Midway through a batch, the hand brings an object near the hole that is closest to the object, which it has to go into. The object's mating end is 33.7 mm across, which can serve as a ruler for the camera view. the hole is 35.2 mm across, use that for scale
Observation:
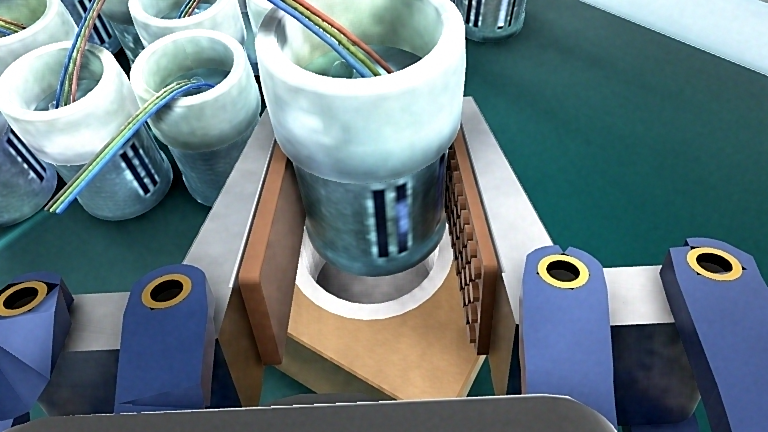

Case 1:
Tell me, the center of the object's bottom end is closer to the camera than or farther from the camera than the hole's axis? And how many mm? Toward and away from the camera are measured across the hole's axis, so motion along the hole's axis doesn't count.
0.3 mm farther

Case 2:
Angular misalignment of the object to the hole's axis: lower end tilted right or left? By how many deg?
1 degree right

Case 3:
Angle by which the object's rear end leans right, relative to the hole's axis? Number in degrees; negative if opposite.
-1

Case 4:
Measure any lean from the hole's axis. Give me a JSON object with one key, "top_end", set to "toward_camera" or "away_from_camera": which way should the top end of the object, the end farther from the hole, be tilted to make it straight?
{"top_end": "toward_camera"}

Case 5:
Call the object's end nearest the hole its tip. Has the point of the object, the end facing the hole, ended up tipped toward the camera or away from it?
Toward the camera

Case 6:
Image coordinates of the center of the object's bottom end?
(376, 218)

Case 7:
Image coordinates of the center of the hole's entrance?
(370, 241)

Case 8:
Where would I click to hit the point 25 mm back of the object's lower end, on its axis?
(369, 143)

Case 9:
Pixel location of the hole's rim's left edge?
(301, 245)

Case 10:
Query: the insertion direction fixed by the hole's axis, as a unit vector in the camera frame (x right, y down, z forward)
[0.02, 0.56, 0.83]

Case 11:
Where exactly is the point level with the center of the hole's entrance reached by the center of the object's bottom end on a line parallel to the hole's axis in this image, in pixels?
(377, 239)
